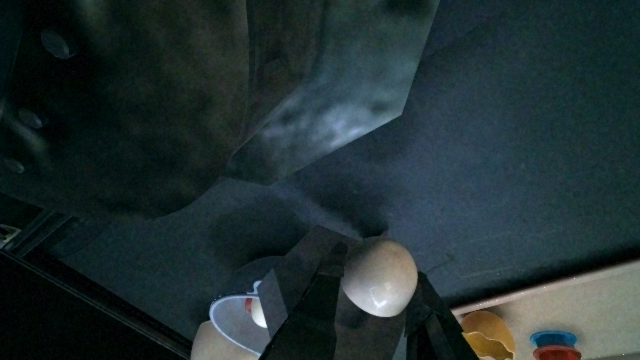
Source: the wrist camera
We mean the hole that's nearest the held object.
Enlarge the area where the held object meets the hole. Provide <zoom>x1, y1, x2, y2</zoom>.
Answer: <zoom>290, 200, 450, 360</zoom>
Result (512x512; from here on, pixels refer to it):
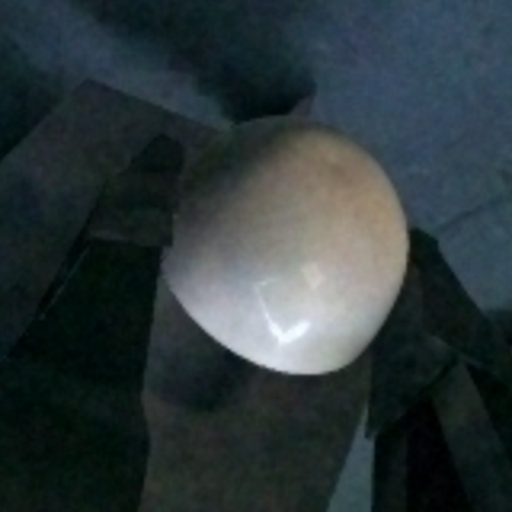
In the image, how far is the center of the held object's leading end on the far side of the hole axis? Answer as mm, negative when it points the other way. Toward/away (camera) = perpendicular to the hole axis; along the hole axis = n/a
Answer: 2.6
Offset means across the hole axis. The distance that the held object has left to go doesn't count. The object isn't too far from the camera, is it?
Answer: Yes, it is.
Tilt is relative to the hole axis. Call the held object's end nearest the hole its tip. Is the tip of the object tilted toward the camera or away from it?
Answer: away
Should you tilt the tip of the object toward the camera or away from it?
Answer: toward
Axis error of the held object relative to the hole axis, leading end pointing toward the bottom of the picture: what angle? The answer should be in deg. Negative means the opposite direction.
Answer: 13
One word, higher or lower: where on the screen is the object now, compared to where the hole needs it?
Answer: lower
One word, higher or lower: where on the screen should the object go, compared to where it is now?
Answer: higher
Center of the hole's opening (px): (181, 293)
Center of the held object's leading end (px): (266, 263)
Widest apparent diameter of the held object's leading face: 250 px
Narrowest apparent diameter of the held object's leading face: 176 px
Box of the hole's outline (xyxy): [82, 190, 273, 412]
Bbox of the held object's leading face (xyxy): [154, 166, 375, 377]
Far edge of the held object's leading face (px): (331, 212)
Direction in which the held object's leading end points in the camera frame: [-0.28, 0.76, 0.59]
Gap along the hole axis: 19.4 mm
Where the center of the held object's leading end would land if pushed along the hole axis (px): (203, 307)
